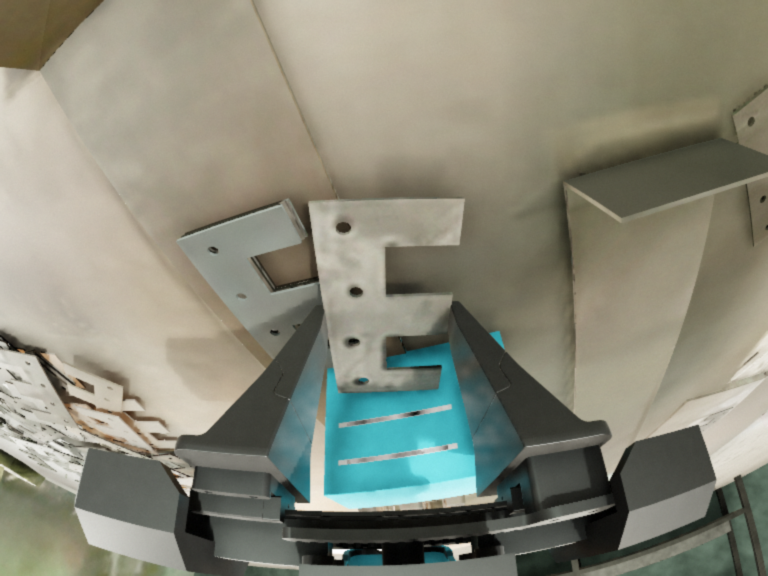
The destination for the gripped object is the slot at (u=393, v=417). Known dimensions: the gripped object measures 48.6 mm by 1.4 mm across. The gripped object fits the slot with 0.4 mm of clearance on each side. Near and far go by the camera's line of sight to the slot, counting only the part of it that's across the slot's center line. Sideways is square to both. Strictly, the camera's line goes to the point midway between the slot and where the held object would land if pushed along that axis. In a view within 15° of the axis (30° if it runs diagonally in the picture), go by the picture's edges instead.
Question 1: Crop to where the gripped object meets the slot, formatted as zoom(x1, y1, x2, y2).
zoom(220, 160, 550, 490)
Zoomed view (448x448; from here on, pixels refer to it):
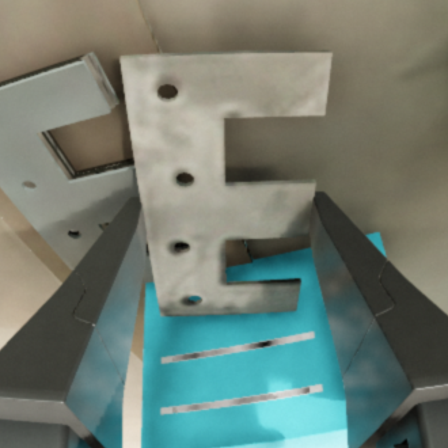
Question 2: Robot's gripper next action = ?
Swing the gripped object's tail end 17° to the left, pivoting on its leading end. Shift the gripped object 5.0 mm to the left and 8.0 mm nearer to the camera. Then slide it straight in.
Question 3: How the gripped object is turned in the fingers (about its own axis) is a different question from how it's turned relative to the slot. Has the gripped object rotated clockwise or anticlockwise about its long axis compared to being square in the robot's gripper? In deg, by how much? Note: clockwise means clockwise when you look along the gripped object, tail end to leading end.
1° anticlockwise
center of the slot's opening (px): [235, 349]
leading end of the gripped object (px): [228, 313]
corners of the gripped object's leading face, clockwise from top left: [160, 313], [295, 308], [296, 311], [160, 316]
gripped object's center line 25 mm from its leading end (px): [228, 269]
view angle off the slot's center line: 28°
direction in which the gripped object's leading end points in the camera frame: [0.01, 0.76, 0.65]
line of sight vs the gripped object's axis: 34°
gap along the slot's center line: 11.2 mm
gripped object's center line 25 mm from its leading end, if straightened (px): [207, 278]
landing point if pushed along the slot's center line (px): [236, 326]
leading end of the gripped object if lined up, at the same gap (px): [227, 336]
